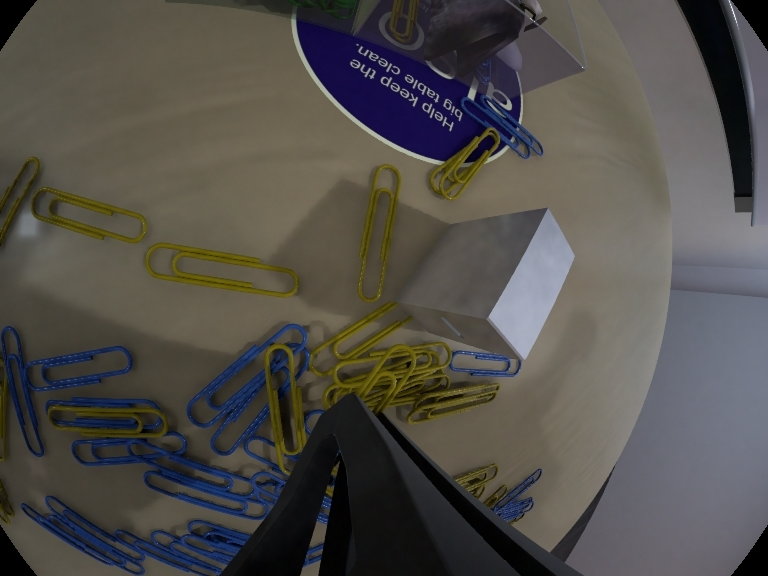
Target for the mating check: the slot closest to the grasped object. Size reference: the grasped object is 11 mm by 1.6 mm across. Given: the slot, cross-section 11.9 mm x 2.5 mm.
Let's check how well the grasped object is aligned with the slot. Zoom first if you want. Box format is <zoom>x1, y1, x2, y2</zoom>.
<zoom>350, 220, 520, 390</zoom>
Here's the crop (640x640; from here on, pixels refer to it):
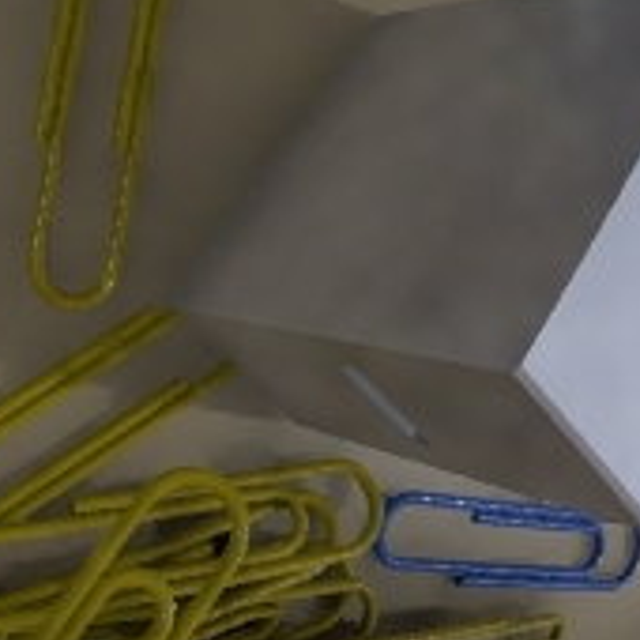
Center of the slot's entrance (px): x=387, y=407
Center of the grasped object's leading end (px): x=226, y=478
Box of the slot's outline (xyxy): [340, 365, 431, 446]
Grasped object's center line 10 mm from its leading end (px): x=153, y=580
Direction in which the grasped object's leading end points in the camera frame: [0.59, -0.77, 0.25]
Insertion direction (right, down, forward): [0.59, -0.77, 0.24]
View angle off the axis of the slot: 75 degrees
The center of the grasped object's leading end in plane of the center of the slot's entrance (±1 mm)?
No
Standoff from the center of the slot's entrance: 13 mm
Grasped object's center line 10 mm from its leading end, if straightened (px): x=152, y=579
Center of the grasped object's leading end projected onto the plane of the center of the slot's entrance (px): x=313, y=354
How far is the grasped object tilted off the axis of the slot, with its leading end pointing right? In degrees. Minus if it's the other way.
0
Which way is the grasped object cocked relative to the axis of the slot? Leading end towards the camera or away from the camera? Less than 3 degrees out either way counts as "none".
none
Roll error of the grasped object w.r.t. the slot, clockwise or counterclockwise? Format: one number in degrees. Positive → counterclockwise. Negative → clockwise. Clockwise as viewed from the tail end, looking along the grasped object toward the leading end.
8
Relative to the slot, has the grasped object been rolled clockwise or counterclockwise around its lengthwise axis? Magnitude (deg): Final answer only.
8 degrees counterclockwise
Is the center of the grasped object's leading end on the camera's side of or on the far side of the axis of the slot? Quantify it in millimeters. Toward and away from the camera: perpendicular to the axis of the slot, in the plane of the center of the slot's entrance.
1 mm to the camera's side
